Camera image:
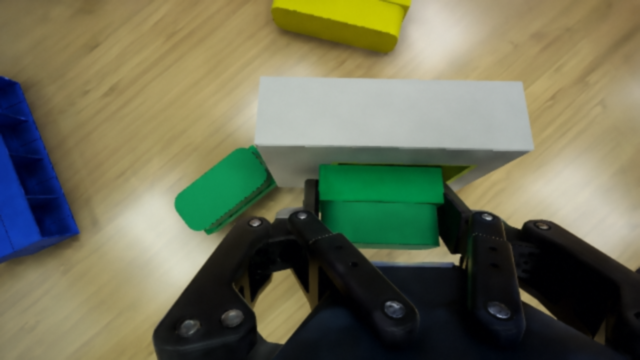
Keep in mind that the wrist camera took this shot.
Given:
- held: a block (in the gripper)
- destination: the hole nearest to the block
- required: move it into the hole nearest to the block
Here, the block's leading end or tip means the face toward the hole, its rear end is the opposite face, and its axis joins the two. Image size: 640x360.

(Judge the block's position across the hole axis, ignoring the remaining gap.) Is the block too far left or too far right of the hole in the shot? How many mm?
Left, 11.4 mm
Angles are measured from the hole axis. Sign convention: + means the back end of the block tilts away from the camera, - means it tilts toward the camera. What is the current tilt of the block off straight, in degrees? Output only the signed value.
-2
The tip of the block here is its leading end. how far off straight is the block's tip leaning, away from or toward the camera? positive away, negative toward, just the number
+2°
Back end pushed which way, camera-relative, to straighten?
Away from the camera.
